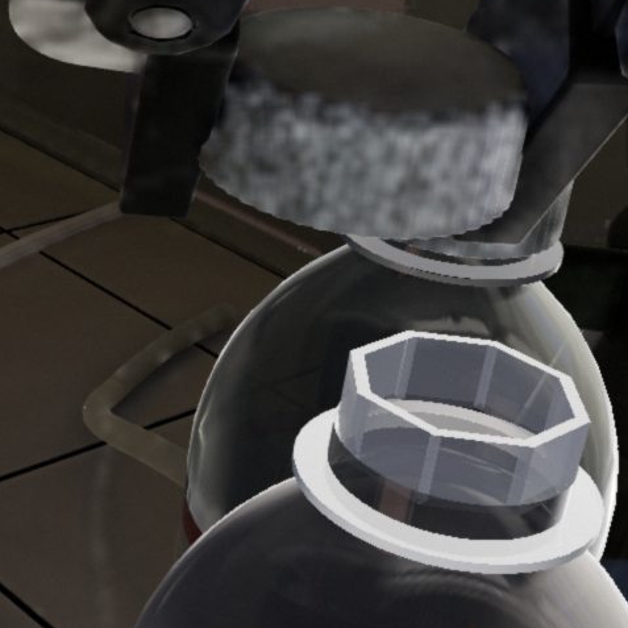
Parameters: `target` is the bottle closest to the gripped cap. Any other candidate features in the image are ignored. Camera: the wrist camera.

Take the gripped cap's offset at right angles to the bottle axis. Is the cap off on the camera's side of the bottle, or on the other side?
the camera's side
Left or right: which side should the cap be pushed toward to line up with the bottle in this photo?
right
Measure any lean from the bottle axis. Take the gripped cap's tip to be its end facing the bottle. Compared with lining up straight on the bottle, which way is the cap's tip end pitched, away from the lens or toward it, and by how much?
Away from the lens, 3°
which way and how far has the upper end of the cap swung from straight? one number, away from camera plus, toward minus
-3°
